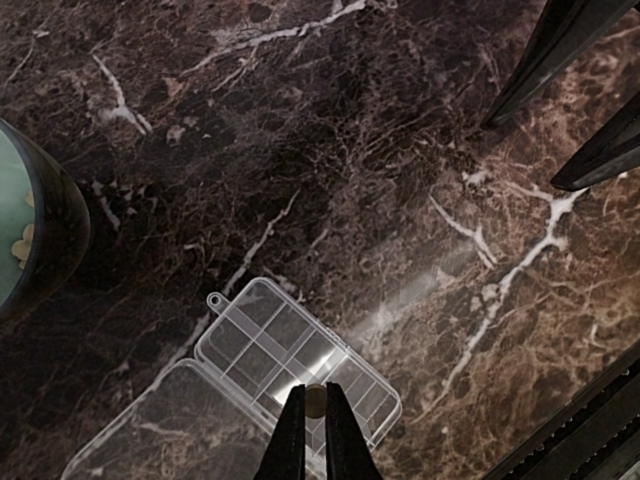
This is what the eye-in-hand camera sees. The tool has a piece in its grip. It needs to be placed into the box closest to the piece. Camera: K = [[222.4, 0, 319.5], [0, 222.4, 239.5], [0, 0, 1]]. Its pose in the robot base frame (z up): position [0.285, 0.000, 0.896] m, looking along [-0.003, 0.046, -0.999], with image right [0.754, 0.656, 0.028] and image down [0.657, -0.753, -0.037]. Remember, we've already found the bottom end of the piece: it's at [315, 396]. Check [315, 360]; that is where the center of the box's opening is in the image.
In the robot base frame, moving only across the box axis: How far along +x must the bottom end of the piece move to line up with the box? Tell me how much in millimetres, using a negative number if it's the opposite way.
6.7
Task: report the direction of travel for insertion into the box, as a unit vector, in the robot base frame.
[0.00, 0.00, -1.00]
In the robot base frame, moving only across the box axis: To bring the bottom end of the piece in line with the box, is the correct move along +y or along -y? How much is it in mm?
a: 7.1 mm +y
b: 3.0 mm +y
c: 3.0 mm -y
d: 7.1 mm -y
d
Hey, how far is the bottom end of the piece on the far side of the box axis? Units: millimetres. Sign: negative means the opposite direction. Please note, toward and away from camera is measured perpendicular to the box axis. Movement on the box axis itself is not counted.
-9.8
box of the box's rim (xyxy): [284, 329, 345, 392]
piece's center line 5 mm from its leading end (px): [315, 404]
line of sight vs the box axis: 26°
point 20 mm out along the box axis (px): [315, 379]
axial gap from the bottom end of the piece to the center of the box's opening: 48.4 mm
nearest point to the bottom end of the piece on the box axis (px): [316, 420]
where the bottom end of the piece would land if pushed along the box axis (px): [314, 344]
